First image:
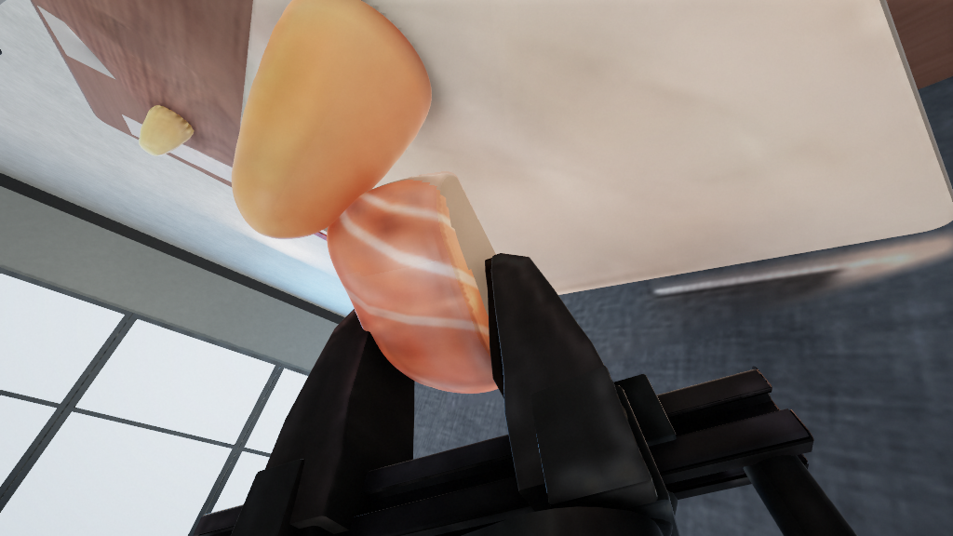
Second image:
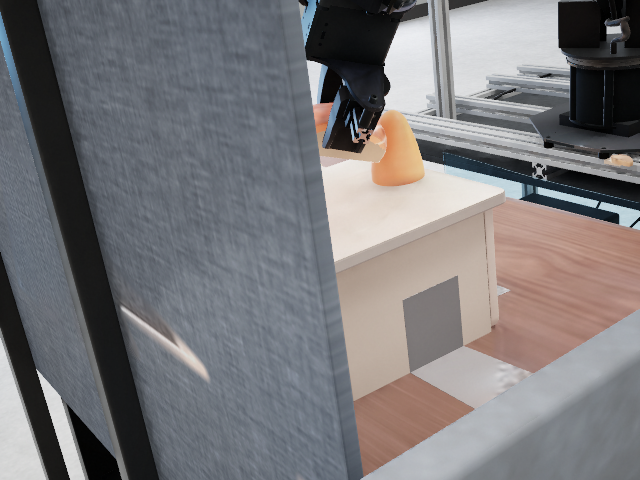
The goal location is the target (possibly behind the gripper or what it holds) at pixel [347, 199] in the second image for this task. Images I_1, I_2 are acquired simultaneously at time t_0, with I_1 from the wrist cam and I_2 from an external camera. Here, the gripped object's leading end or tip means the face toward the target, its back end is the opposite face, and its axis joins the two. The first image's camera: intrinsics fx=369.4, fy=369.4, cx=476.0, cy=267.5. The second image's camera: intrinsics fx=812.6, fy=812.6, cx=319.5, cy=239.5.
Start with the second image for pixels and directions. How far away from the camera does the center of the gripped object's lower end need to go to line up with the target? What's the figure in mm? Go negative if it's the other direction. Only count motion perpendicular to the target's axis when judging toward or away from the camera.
-11
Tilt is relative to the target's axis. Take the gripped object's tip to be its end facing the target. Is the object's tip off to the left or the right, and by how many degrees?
The left, 21°
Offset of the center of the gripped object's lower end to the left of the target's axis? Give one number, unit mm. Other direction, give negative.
+1
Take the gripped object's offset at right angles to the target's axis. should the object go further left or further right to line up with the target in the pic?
further right
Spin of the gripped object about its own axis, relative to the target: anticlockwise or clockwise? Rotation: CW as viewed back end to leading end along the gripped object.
clockwise
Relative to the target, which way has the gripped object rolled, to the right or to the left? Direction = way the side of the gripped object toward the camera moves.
left
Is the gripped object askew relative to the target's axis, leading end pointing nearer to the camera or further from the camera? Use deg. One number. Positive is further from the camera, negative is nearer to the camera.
+14
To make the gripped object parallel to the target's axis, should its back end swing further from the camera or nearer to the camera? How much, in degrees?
14° further
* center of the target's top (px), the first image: (513, 170)
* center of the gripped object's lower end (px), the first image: (446, 263)
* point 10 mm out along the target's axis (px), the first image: (504, 198)
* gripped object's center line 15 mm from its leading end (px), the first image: (432, 303)
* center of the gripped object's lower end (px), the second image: (339, 148)
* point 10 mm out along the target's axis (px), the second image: (346, 185)
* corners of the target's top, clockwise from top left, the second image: (199, 208), (368, 152), (509, 189), (319, 266)
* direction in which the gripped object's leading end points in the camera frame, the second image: [-0.23, 0.79, 0.57]
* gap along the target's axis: 31 mm
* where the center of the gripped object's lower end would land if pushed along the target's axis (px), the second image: (345, 194)
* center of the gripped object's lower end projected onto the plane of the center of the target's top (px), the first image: (479, 173)
